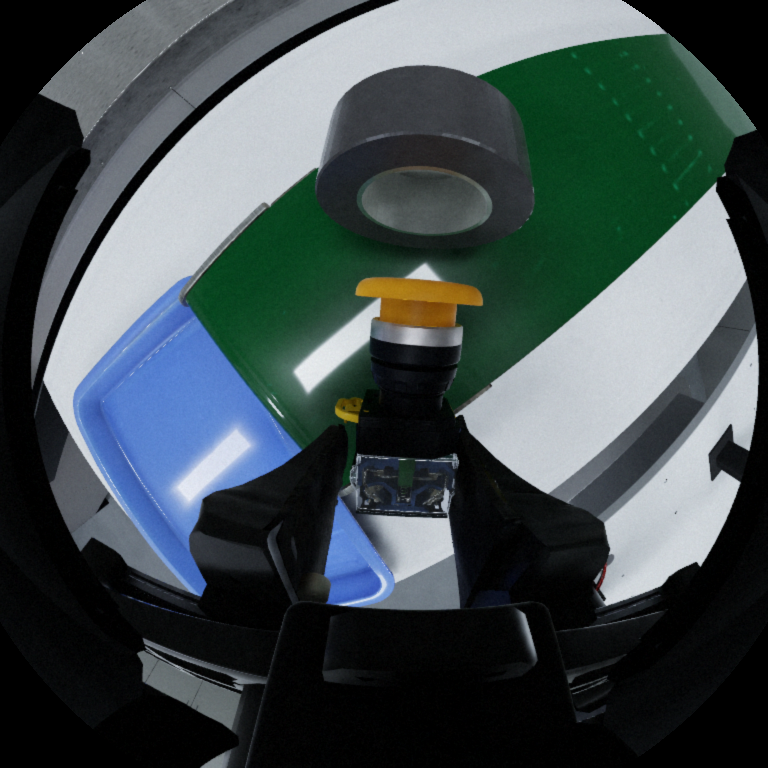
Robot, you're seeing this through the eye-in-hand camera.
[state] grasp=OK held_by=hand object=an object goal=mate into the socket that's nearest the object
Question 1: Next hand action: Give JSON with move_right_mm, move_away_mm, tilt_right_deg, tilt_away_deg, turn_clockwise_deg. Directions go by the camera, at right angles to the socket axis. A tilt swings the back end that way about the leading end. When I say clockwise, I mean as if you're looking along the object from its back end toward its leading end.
{"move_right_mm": 0.0, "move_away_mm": -3.6, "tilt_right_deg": 0, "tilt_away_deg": -15, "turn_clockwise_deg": 0}
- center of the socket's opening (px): [424, 206]
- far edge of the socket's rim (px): [422, 233]
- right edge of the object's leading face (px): [478, 285]
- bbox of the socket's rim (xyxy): [361, 169, 486, 233]
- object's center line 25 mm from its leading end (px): [414, 361]
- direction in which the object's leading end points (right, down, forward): [0.06, -0.96, -0.29]
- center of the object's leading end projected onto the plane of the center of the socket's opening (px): [424, 212]
